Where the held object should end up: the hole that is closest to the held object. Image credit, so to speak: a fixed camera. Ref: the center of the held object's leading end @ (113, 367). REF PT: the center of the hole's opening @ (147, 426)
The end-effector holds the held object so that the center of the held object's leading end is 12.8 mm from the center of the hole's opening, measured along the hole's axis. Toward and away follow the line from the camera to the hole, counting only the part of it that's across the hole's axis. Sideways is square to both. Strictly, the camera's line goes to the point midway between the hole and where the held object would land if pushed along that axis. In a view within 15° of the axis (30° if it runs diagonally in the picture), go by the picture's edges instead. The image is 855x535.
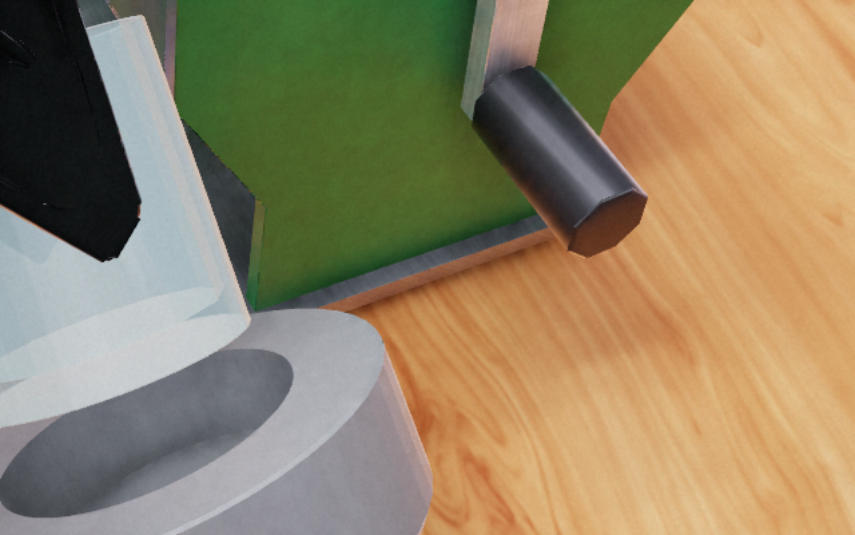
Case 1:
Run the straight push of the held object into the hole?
Not yet. Swing the held object's rear end 4° left and 8° towards the camera, pivoting on its leading end. Move the held object 5.7 mm towards the camera. Then slide it straight in.
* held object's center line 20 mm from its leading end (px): (79, 277)
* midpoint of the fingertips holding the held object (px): (103, 198)
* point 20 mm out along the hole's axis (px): (108, 342)
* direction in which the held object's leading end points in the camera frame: [0.30, 0.93, 0.18]
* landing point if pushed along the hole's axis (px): (137, 420)
